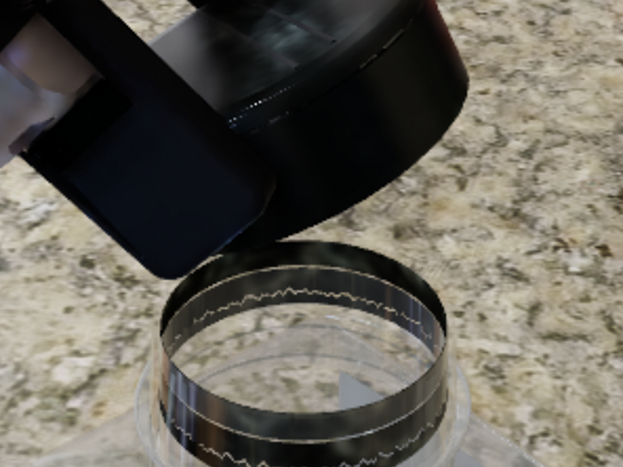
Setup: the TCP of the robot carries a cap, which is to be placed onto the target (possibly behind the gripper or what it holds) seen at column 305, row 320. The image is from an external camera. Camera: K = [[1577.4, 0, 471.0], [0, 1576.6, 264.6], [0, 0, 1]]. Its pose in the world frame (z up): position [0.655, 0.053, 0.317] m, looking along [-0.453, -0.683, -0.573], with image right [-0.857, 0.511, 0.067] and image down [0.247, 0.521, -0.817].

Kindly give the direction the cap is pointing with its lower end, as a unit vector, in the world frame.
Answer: [-0.35, 0.29, -0.89]
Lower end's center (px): x=304, y=149
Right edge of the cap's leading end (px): x=470, y=78
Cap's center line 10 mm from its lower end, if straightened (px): x=304, y=91
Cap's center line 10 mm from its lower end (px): x=274, y=93
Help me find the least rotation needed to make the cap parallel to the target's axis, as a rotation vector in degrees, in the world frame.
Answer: [-17, -21, 0]
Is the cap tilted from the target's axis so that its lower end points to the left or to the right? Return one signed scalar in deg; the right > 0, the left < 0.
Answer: 26
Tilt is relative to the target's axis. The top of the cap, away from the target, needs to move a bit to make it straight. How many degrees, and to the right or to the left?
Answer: 26° to the right
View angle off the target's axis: 53°
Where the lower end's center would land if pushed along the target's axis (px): x=302, y=311
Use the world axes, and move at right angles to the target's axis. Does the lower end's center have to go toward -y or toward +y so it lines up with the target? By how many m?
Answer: 0.0022 m +y
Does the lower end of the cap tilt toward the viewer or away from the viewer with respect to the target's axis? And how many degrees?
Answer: 7° toward
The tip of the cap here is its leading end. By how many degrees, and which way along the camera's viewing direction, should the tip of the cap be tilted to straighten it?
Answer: 7° away from the camera
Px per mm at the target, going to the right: 6.3
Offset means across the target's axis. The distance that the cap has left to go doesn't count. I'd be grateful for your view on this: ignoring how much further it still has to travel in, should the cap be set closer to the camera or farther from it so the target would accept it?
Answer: closer
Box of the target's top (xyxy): [151, 235, 455, 419]
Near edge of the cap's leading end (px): x=293, y=236
